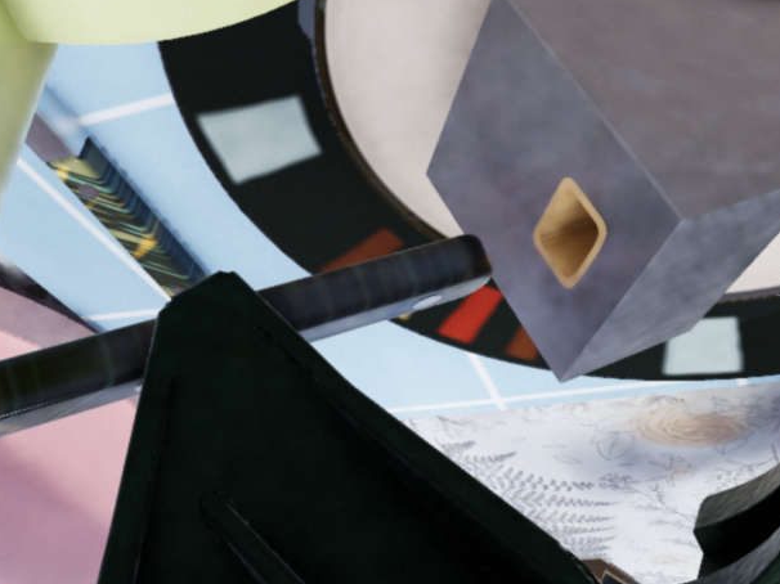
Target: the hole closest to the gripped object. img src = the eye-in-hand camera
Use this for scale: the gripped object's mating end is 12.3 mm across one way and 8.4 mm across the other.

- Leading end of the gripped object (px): [482, 260]
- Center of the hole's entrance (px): [568, 235]
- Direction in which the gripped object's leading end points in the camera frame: [0.88, -0.24, 0.41]
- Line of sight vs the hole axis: 53°
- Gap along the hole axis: 9.4 mm
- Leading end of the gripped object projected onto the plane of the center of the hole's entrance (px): [525, 247]
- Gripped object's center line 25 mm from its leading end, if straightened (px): [357, 299]
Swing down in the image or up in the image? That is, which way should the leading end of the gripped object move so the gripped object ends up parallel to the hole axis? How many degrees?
1° up
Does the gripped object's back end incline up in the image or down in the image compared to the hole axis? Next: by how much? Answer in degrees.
1° up
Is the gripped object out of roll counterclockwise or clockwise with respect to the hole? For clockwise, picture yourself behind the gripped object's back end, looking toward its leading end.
Clockwise
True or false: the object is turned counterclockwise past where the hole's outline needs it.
False
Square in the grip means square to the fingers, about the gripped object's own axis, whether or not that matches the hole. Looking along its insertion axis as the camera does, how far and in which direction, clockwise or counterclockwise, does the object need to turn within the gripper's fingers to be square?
It needs to turn 13° counterclockwise in the fingers.
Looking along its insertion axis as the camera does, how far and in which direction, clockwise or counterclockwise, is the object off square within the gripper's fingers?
It's 13° clockwise off square in the fingers.
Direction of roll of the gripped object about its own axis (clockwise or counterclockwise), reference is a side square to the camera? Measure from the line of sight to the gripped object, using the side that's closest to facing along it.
Counterclockwise
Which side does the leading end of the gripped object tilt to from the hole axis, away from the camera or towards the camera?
Towards
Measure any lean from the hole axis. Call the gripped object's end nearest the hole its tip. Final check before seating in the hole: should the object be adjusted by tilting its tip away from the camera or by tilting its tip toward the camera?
It should be adjusted by tilting its tip 3° away from the camera.
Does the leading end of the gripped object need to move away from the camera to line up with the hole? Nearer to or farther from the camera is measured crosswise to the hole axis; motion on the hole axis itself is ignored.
No
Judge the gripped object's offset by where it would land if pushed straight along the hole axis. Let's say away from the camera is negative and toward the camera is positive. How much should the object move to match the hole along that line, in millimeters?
+13.4 mm
